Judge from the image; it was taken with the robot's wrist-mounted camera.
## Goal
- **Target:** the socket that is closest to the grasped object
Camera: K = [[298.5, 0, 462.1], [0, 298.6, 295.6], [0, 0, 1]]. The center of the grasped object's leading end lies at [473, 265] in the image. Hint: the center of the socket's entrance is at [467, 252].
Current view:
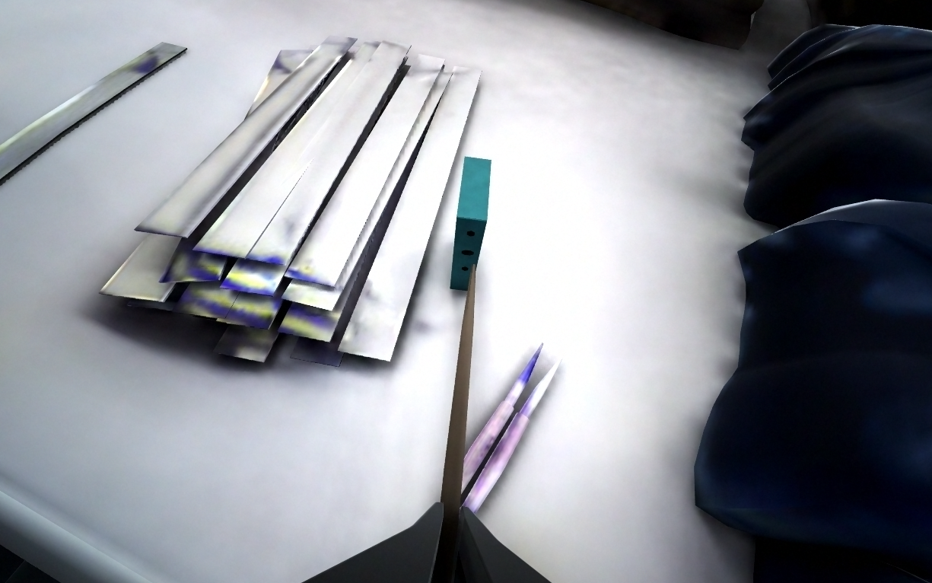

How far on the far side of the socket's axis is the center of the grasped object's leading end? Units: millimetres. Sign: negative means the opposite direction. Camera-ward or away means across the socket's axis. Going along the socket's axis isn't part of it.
-3.5
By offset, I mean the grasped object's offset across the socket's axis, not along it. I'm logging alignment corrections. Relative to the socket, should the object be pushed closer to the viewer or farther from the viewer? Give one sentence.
It should be pushed farther from the viewer.
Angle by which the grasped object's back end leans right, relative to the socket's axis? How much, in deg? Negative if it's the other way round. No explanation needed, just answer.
-0.5
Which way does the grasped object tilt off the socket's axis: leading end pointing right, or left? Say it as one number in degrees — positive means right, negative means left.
0.5
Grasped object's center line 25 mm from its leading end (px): [469, 307]
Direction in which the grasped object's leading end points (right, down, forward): [0.10, -0.88, 0.47]
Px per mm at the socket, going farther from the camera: 1.1
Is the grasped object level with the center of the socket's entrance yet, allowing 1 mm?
No
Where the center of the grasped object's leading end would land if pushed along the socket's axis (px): [475, 249]
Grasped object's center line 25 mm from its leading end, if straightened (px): [470, 307]
